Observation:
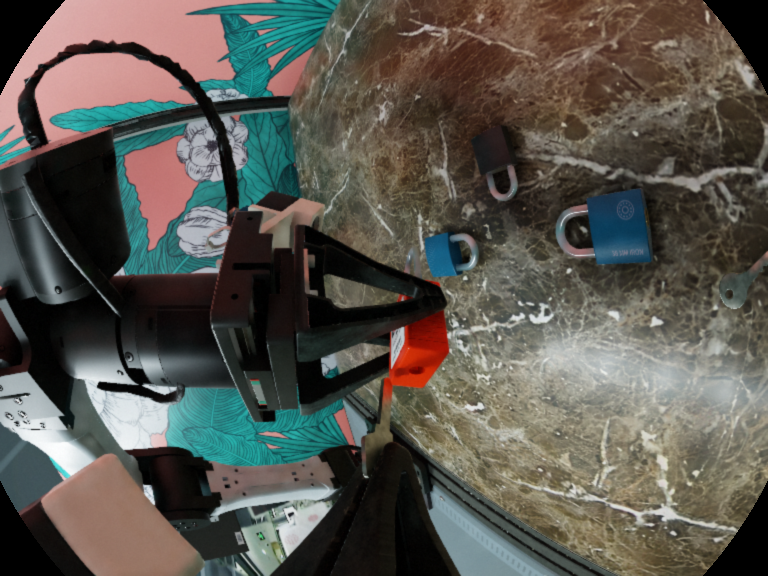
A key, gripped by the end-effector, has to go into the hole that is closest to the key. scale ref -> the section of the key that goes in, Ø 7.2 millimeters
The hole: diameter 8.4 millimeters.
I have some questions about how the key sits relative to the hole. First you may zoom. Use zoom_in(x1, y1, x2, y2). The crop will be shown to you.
zoom_in(320, 340, 430, 450)
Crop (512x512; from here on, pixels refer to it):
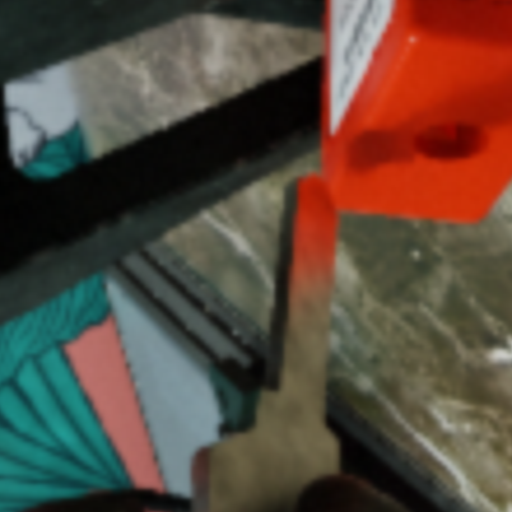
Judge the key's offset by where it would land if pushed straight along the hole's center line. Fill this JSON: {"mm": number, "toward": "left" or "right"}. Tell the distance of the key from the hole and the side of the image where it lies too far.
{"mm": 14.9, "toward": "left"}
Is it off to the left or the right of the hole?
left
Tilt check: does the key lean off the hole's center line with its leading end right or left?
right
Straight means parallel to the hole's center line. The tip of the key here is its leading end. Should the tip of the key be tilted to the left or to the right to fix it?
The tip should be tilted to the left.
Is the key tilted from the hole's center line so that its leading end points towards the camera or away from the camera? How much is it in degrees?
away, 11 degrees
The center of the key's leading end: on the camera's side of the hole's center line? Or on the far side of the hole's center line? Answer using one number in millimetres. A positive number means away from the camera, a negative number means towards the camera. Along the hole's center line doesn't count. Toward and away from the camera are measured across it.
+5.3
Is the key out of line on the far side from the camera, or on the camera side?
On the far side from the camera, 5.3 mm.
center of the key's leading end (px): (313, 180)
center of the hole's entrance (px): (451, 142)
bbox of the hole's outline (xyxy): [411, 122, 490, 160]
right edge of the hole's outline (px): (491, 141)
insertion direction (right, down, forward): [0.03, -0.71, 0.71]
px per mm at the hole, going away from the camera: 4.6
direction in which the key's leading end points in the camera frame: [0.07, -0.56, 0.82]
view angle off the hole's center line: 61 degrees
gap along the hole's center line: 1.6 mm
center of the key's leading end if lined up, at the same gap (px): (452, 155)
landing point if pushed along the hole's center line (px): (313, 167)
